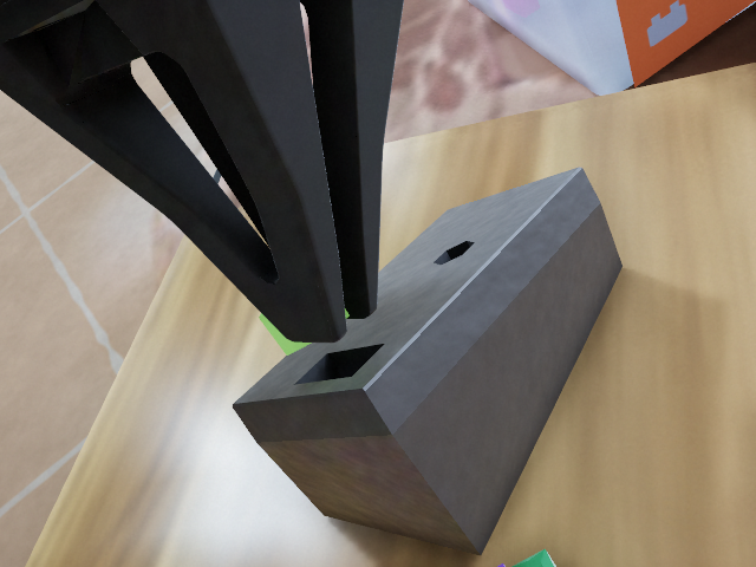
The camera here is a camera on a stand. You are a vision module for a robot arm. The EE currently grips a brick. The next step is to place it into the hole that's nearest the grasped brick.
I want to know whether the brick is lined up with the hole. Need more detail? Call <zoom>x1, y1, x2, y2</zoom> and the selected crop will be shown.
<zoom>280, 280, 450, 450</zoom>
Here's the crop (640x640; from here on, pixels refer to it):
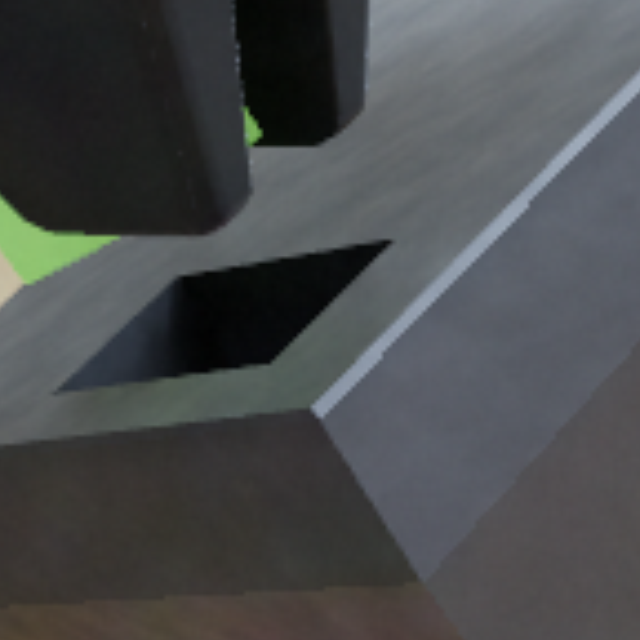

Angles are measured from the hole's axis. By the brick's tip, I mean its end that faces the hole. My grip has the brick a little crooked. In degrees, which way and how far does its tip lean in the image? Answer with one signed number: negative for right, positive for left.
-4°

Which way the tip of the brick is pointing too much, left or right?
It points too much to the right.

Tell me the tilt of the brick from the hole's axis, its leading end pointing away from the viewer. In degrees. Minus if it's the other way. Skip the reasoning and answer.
-9

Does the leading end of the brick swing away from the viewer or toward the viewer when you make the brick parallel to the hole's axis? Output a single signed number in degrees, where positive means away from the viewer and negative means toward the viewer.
9

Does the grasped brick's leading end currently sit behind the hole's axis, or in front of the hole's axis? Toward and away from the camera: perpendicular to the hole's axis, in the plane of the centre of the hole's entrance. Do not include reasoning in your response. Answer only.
Behind

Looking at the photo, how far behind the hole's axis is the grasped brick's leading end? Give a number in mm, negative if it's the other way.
2.0
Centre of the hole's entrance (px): [220, 317]
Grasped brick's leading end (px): [146, 206]
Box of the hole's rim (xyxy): [52, 238, 396, 394]
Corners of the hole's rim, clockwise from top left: [52, 394], [176, 276], [396, 238], [270, 364]
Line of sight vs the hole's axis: 73°
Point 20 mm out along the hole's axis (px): [21, 3]
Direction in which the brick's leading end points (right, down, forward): [0.58, 0.81, 0.10]
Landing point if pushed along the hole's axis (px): [212, 309]
